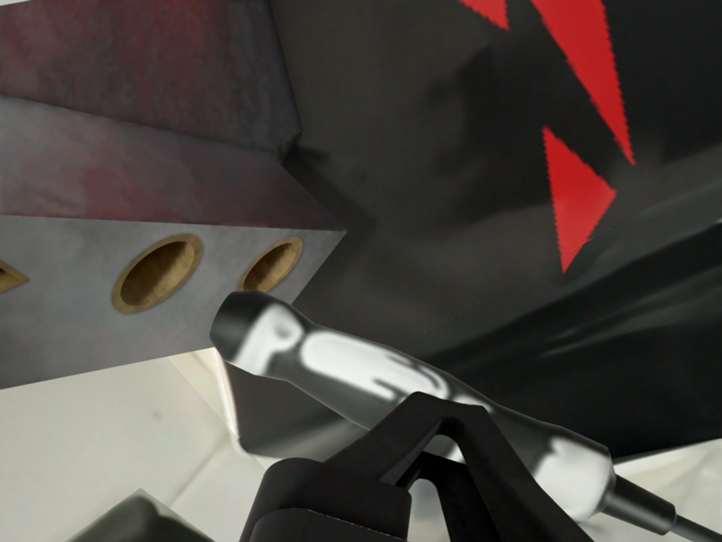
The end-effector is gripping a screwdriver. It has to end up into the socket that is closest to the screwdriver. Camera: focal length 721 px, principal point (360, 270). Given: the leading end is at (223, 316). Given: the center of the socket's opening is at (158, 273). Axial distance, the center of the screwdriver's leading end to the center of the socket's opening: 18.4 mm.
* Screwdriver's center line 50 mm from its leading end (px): (401, 398)
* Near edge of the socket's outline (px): (143, 257)
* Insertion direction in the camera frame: [-0.68, -0.67, 0.31]
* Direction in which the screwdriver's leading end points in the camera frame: [-0.91, -0.40, 0.11]
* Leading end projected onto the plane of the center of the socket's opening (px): (179, 268)

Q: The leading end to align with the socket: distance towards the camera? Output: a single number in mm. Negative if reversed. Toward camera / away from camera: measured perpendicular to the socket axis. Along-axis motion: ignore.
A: +5.1

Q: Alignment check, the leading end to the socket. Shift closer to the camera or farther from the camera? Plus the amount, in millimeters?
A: Closer, 5.1 mm

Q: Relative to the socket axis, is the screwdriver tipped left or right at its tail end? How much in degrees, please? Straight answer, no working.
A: Right, 22°

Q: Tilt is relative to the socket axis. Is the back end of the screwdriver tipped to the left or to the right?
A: right

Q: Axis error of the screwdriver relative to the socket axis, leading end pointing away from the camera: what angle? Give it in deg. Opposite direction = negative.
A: -7
